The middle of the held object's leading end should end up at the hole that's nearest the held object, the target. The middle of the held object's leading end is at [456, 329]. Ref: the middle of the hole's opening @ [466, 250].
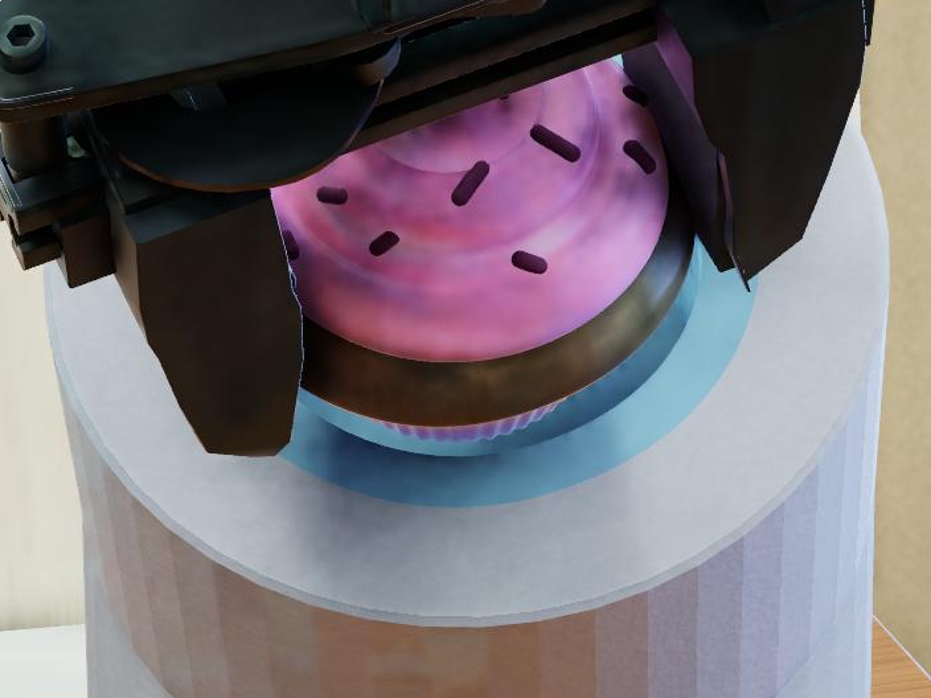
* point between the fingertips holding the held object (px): [465, 273]
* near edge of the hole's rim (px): [478, 456]
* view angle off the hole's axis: 32.3 deg
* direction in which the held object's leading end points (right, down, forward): [-0.01, 0.54, 0.84]
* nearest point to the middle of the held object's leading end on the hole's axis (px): [466, 243]
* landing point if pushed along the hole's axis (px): [457, 336]
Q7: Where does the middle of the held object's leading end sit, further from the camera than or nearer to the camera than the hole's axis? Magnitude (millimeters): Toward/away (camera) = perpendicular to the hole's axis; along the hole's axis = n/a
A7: 11.1 mm nearer
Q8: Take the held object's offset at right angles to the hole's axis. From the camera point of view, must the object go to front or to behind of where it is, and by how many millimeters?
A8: To behind, 11.1 mm
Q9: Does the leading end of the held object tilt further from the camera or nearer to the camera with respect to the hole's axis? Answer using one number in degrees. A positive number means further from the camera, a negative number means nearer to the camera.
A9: -0.7
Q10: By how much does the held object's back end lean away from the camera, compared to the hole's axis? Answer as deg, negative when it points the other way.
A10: 0.7
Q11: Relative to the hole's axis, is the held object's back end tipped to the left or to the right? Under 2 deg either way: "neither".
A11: neither
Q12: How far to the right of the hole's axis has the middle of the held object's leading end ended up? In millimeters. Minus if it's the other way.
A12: -1.6
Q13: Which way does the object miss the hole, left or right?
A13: left
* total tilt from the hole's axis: 0.9 deg
